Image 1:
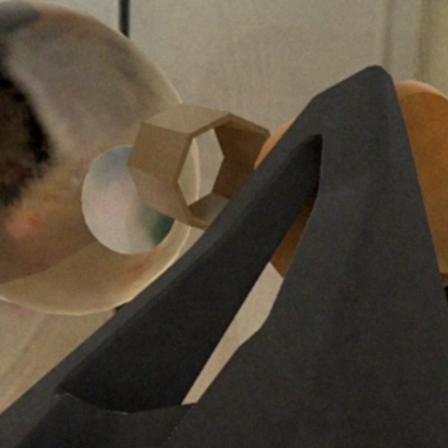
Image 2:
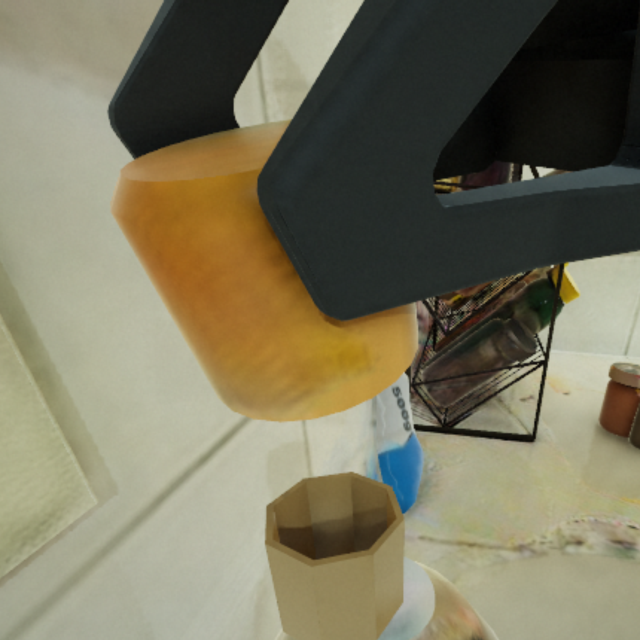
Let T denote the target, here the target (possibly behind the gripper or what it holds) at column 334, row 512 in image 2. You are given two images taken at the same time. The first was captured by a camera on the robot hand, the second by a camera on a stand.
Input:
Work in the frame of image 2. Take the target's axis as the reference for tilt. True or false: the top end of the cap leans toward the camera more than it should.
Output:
True
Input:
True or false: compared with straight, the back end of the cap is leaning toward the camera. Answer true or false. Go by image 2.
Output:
true
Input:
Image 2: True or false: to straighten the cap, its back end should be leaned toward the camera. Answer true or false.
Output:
false
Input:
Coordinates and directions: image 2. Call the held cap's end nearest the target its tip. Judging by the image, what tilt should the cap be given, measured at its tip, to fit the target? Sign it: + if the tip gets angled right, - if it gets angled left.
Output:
-11.4°
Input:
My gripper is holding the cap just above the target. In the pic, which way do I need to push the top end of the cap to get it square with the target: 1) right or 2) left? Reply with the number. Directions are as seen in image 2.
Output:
1
